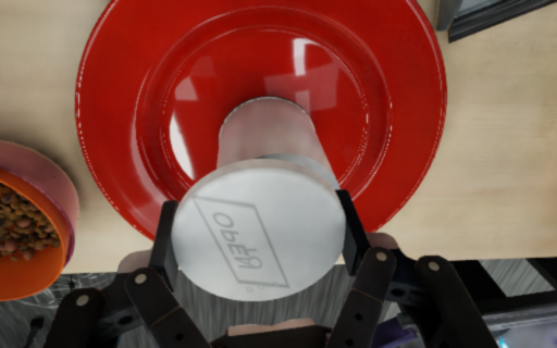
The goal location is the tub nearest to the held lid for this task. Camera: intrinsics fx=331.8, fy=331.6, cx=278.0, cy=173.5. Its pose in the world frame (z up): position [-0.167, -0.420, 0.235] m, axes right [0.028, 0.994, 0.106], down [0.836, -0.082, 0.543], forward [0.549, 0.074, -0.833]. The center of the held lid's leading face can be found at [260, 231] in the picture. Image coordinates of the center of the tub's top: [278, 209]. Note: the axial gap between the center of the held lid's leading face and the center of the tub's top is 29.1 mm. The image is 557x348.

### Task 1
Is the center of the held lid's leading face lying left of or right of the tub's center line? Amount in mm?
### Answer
10.5 mm left
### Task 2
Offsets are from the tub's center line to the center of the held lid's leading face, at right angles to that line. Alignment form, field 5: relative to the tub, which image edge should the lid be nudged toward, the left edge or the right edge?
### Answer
Right edge
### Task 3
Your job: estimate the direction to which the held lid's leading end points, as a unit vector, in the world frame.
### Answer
[0.03, -0.01, -1.00]
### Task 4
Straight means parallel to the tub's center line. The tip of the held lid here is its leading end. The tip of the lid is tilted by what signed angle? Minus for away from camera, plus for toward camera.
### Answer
-2°
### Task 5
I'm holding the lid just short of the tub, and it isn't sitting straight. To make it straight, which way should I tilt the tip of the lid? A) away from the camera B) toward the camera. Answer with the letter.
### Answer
B
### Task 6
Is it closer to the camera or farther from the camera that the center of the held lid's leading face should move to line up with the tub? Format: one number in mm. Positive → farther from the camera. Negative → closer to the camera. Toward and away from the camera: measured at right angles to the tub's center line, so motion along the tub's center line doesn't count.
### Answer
12.0
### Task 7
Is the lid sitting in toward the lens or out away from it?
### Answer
in
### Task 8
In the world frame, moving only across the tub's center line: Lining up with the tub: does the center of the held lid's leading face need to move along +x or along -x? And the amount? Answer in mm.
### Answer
11.4 mm +x
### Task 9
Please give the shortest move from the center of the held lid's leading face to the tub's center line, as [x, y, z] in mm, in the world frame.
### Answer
[11.4, 11.1, 0.0]
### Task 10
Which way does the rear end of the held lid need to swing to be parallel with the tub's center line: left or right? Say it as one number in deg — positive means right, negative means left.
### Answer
-1
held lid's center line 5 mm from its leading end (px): [261, 239]
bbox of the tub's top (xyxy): [211, 153, 342, 255]
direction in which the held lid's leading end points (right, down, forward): [-0.12, -0.52, 0.85]
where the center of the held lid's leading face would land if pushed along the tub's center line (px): [257, 195]
